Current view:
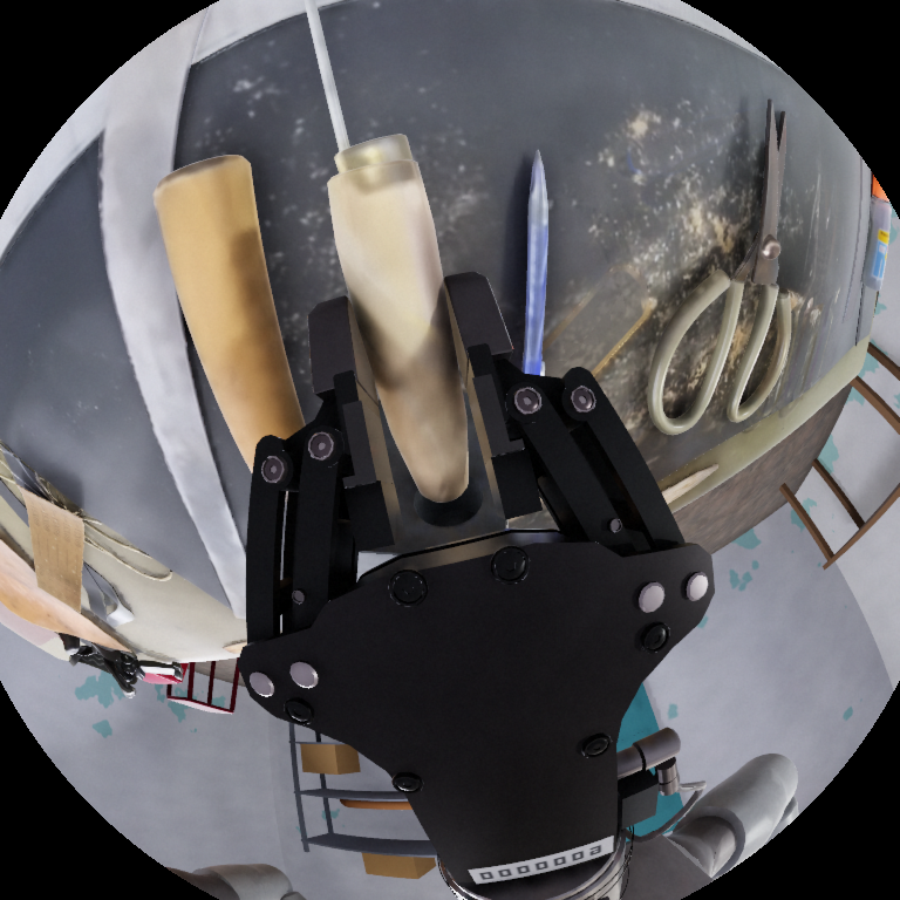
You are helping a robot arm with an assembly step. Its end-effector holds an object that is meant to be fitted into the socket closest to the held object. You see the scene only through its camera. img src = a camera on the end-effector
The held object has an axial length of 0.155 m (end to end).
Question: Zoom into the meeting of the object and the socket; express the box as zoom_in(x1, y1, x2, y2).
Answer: zoom_in(300, 250, 600, 550)
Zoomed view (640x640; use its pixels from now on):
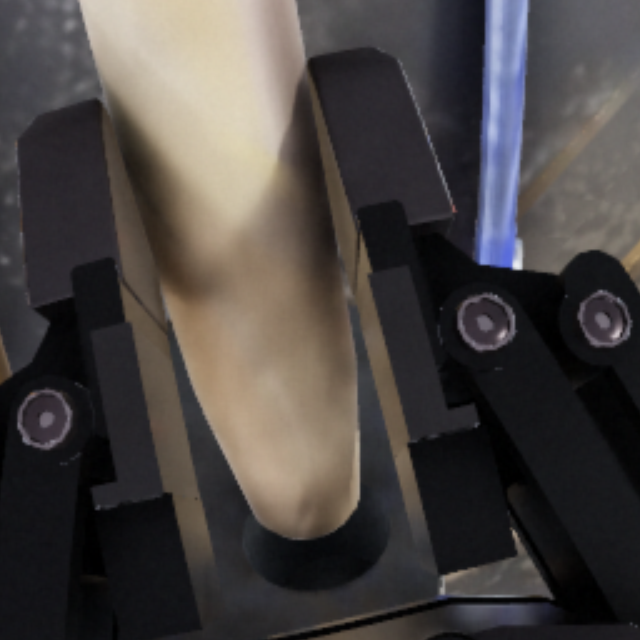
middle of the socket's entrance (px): x=315, y=529
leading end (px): x=308, y=507
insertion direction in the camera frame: [0.15, 0.70, 0.70]
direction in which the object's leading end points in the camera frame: [0.16, 0.71, 0.69]
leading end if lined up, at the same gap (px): x=312, y=518
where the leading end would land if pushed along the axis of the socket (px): x=311, y=518

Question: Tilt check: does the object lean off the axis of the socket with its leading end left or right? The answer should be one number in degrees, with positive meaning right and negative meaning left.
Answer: 0

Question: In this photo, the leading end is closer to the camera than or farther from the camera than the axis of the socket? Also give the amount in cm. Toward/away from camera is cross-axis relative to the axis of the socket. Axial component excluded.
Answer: farther, 0.22 cm

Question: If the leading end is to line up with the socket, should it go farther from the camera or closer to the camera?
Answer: closer
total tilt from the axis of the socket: 1°
